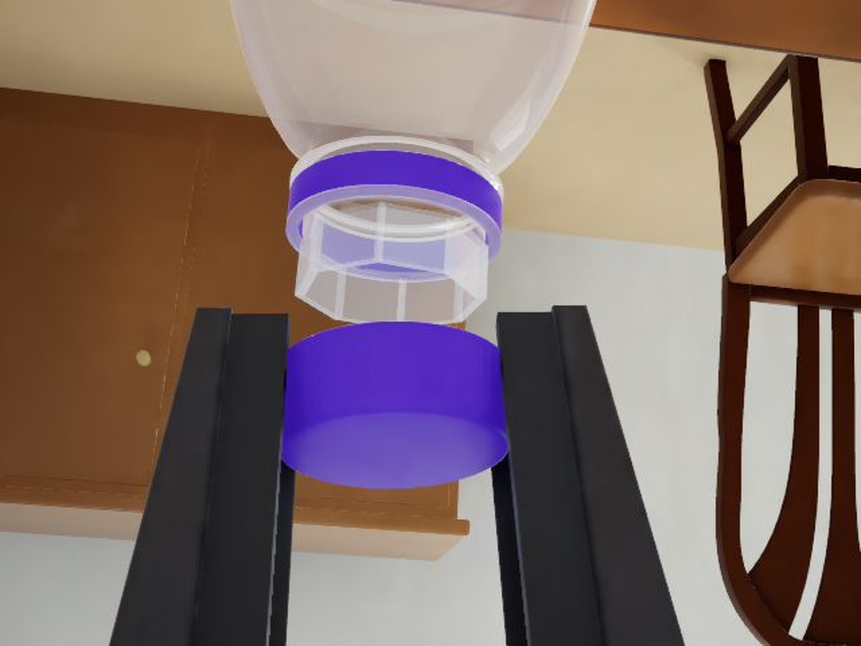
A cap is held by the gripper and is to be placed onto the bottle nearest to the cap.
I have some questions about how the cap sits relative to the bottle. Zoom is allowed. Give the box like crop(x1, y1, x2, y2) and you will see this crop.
crop(150, 130, 580, 560)
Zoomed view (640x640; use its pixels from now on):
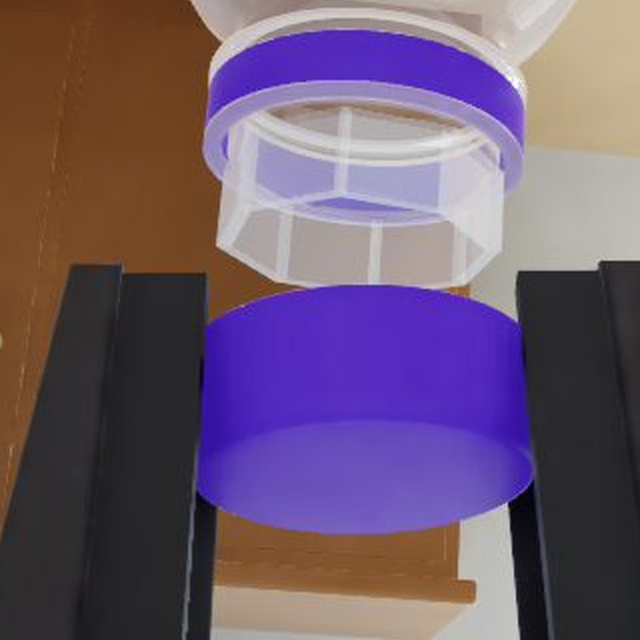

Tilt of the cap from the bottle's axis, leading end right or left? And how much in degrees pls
Left, 4°

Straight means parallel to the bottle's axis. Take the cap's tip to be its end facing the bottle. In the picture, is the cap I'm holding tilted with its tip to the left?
Yes

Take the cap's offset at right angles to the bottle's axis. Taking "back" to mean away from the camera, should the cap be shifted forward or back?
forward

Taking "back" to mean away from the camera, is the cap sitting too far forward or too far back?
too far back

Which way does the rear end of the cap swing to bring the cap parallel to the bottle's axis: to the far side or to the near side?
Far side

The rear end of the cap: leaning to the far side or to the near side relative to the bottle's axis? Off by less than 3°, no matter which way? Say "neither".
Near side

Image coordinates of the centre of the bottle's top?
(357, 248)

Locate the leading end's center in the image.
(362, 362)

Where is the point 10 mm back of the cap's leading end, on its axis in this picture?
(363, 463)

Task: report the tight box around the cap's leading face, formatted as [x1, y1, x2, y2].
[187, 282, 536, 428]

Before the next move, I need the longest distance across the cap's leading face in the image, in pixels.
349 px

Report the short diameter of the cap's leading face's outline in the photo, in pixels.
146 px

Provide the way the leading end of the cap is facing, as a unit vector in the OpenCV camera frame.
[-0.03, -0.89, 0.46]

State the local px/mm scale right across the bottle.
10.5

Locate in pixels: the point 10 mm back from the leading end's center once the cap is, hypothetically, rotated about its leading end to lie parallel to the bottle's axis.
(355, 467)
